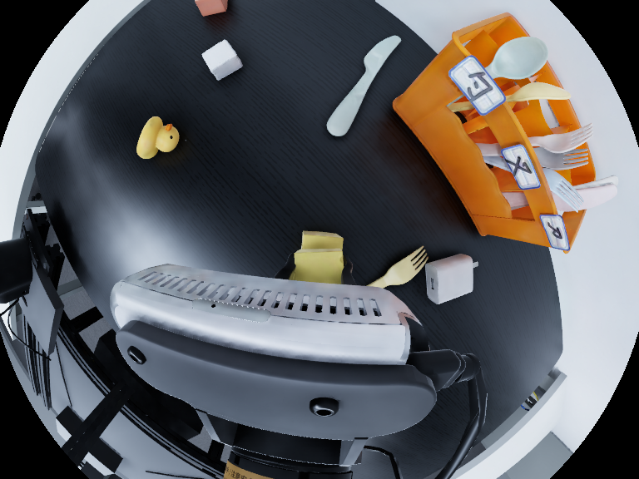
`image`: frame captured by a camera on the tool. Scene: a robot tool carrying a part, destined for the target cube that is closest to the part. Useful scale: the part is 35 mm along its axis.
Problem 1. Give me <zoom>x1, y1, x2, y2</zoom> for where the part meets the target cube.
<zoom>280, 210, 380, 310</zoom>
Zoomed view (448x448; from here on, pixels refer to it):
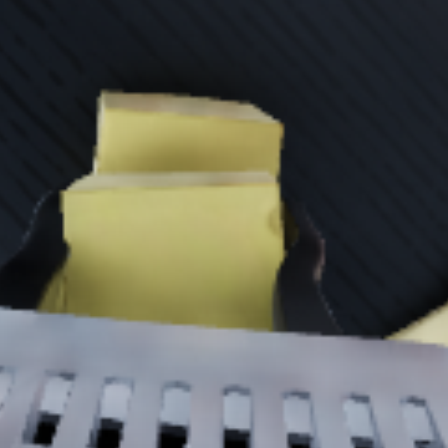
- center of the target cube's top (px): [185, 204]
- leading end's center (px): [182, 260]
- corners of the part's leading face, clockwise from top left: [87, 173], [272, 169], [275, 345], [93, 348]
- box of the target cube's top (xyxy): [86, 106, 285, 298]
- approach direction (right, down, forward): [-0.06, -0.14, 0.99]
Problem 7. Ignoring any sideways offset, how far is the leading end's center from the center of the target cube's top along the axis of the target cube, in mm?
Hard to tell from nearly end-on: roughly 0 to 15 mm. A look from the side would settle it.
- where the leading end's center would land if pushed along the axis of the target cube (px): [180, 254]
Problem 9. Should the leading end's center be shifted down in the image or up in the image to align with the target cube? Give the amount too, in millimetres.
up, 9.7 mm
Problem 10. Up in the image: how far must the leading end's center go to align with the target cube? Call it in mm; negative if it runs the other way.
9.7
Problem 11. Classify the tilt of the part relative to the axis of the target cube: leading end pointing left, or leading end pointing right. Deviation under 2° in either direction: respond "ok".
right
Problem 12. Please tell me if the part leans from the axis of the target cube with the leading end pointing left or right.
right
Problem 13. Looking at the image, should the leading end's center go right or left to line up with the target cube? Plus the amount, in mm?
right, 0.8 mm
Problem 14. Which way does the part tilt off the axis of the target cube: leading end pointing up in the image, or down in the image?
down
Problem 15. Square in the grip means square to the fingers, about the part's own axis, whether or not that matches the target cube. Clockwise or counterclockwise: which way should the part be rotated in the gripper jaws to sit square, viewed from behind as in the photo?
Clockwise
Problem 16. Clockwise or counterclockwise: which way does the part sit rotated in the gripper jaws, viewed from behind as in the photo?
Counterclockwise
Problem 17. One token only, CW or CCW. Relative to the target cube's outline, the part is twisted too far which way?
CCW
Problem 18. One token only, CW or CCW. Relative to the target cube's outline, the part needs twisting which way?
CW
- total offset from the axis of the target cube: 9.7 mm
